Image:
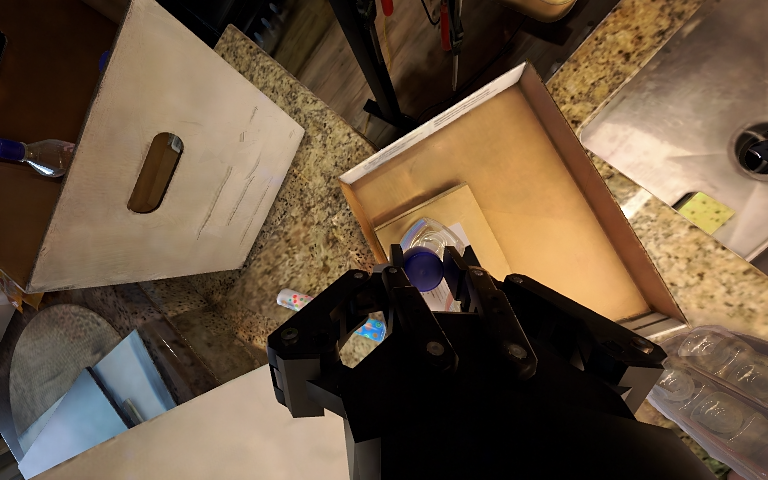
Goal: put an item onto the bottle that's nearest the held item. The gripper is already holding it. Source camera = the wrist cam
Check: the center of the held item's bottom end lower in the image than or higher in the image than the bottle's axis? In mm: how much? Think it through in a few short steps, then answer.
Leading end at [418, 264], bottle at [426, 255]
Gap along the axis ≈ 19.5 mm
Pushed straight on, it lands at [420, 261]
Its miss has a component of 6.2 px down in the image
Scale that way ≈ 1.17 px/mm
Offset = 6.2 / 1.17 = 5.3 mm
Final answer: 5.3 mm lower
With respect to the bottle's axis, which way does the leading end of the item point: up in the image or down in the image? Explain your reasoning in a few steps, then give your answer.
Leading end at [418, 264]
20 mm back along its center line: [423, 272]
If it were straight, that would be at [416, 268]
The difference has a component of 3.9 px down in the image
At about 1.44 px/mm, that's 3.9 / 1.44 = 2.7 mm
Its tail end leans asin(2.7 / 20) = 8° that way, so its leading end points up in the image
Final answer: up
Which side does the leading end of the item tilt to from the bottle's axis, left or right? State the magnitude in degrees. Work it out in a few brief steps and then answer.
Leading end at [418, 264]
20 mm back along its center line: [423, 272]
If it were straight, that would be at [416, 268]
The difference has a component of 7.1 px right
At about 1.46 px/mm, that's 7.1 / 1.46 = 4.9 mm
Its tail end leans asin(4.9 / 20) = 14° that way, so its leading end points left
Final answer: 14° left
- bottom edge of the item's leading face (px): [418, 283]
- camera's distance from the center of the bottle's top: 20.4 cm
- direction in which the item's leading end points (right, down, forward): [-0.02, -0.16, 0.99]
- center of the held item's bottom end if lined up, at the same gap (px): [425, 257]
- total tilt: 16°
